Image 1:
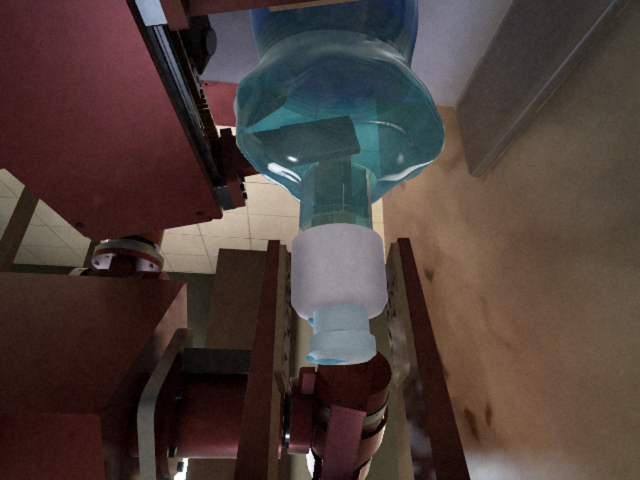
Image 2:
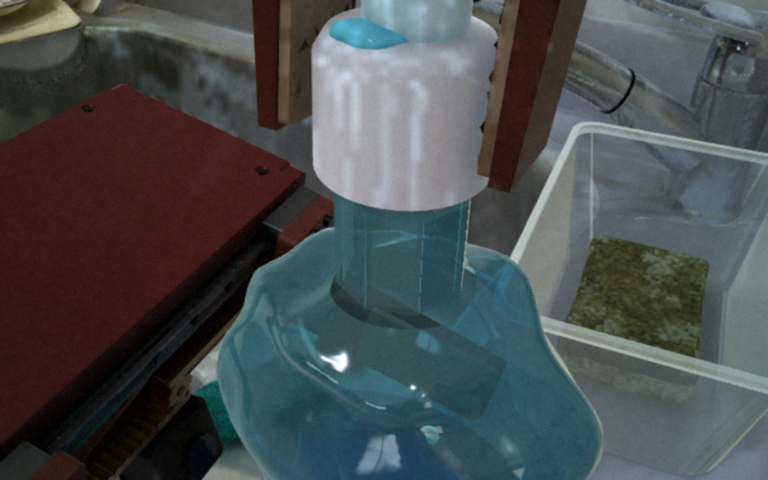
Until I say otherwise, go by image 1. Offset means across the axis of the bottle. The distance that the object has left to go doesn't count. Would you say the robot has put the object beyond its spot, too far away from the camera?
Yes

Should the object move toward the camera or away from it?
toward
